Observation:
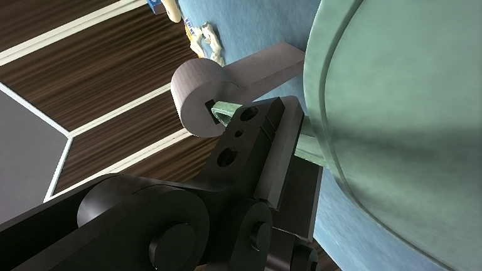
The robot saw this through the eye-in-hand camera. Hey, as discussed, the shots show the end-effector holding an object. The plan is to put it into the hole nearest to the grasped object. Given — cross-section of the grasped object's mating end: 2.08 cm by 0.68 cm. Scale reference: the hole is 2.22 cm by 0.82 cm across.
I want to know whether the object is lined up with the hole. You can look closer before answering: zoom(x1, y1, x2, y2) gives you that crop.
zoom(150, 70, 250, 170)
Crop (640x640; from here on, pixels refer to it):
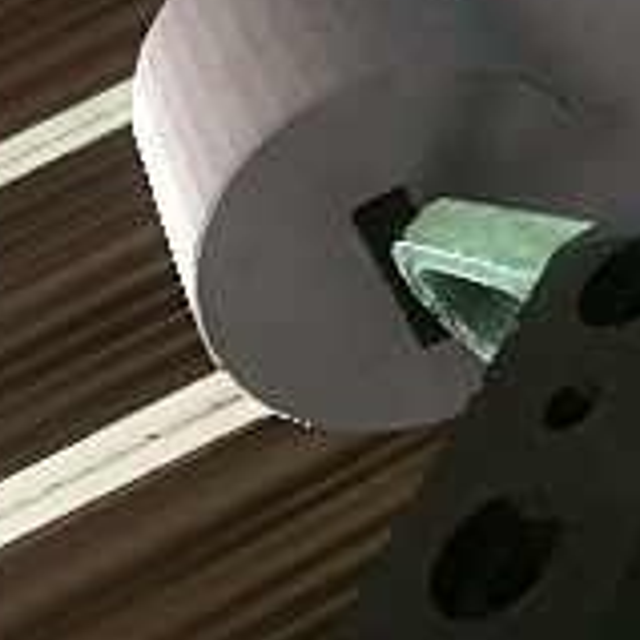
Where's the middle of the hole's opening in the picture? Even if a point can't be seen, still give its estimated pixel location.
(420, 269)
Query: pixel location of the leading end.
(438, 277)
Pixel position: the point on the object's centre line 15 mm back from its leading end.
(513, 300)
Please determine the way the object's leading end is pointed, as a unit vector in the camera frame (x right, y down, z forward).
[-0.59, -0.24, 0.77]
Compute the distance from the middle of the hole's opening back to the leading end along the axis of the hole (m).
0.0037 m
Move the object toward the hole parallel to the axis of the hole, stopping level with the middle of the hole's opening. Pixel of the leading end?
(427, 258)
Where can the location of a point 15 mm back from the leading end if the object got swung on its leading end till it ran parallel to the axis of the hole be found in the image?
(488, 363)
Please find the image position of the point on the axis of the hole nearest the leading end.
(431, 289)
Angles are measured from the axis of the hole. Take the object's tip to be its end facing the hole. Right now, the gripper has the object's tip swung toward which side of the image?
Left
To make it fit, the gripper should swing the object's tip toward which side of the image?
Right
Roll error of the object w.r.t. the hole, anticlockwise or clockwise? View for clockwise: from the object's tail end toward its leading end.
Anticlockwise
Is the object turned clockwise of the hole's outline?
No.
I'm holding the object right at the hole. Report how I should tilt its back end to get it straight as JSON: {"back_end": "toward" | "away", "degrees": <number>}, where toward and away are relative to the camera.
{"back_end": "away", "degrees": 18}
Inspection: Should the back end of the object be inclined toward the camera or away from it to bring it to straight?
The back end should be inclined 18° away from the camera.
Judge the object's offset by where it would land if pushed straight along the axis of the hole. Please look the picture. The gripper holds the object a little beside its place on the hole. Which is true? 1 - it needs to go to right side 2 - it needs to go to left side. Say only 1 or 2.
2
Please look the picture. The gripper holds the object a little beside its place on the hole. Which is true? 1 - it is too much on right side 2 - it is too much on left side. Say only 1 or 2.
1
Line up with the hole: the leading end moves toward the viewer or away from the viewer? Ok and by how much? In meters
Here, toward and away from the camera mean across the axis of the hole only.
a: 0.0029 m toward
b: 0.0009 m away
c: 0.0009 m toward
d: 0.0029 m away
b
